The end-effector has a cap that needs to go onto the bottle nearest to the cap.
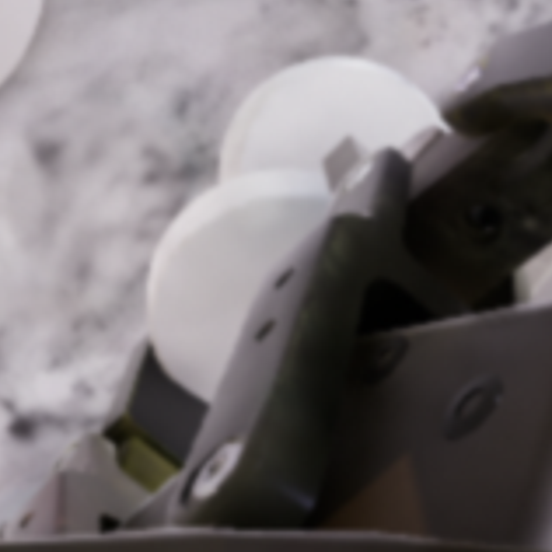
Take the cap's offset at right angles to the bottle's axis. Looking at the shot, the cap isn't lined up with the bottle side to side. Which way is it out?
Left

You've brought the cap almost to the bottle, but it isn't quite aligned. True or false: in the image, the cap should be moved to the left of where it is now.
False

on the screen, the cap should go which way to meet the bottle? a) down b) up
b

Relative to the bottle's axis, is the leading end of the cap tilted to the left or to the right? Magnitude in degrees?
Can't tell exactly from this view: probably between 12° left and 27° right. A closer look or another angle would help.

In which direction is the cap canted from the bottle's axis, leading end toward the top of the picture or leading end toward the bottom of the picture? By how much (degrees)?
Unclear from this view: probably between 37° up and 2° down. A closer look or another angle would help.
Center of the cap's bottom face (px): (279, 288)
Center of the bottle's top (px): (348, 172)
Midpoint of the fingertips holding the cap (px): (278, 277)
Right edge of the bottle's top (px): (454, 171)
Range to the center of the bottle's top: 17.0 cm

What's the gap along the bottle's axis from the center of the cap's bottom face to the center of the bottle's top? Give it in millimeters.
Can't tell exactly from nearly end-on: roughly 3 to 21 mm. A side view would settle it.
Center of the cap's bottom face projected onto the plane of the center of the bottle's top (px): (279, 283)
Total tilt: 25°
